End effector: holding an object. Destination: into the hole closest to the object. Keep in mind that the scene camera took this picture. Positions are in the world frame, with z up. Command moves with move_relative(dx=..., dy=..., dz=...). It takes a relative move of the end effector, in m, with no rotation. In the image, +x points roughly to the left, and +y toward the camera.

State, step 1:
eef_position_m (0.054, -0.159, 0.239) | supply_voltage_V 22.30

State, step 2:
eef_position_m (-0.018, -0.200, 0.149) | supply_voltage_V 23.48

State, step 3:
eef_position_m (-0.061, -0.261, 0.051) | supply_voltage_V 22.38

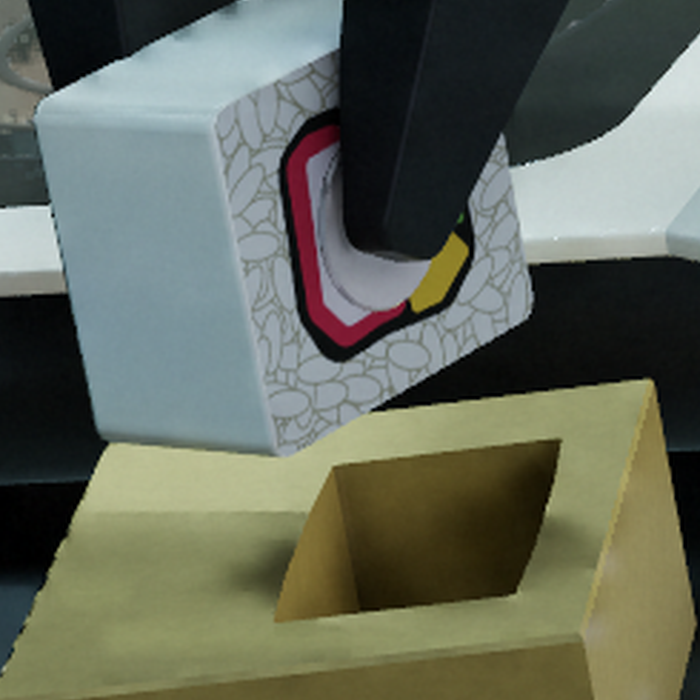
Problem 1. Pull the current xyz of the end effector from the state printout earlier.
(-0.061, -0.261, 0.051)

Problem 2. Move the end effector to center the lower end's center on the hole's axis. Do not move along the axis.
move_relative(dx=-0.006, dy=0.000, dz=0.000)

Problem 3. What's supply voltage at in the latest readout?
22.38 V
